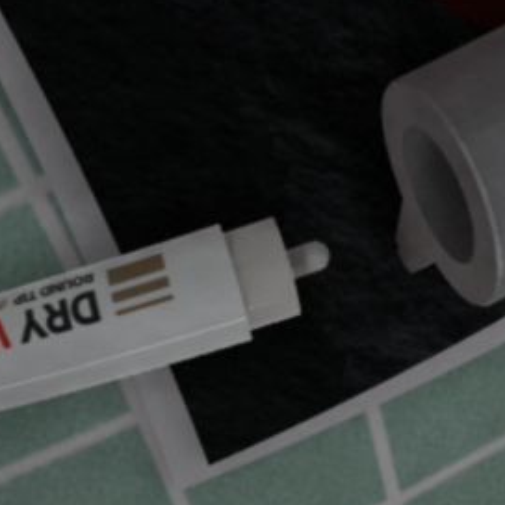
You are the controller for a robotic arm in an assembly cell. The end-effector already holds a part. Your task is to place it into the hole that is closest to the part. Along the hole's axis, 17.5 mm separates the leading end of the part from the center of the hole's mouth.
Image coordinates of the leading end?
(328, 251)
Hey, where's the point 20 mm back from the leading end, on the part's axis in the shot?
(188, 296)
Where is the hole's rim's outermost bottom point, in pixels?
(466, 264)
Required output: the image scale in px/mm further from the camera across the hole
2.4
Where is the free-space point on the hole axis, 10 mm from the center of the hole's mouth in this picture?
(375, 225)
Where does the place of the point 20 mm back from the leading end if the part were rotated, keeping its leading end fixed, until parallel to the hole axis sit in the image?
(194, 313)
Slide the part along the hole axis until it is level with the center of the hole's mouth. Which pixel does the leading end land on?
(438, 197)
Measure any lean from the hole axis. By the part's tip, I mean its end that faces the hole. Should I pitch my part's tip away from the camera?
Yes.
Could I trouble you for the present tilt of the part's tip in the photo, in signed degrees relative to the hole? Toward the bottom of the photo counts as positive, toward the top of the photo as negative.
+7°
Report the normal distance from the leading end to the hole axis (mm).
0
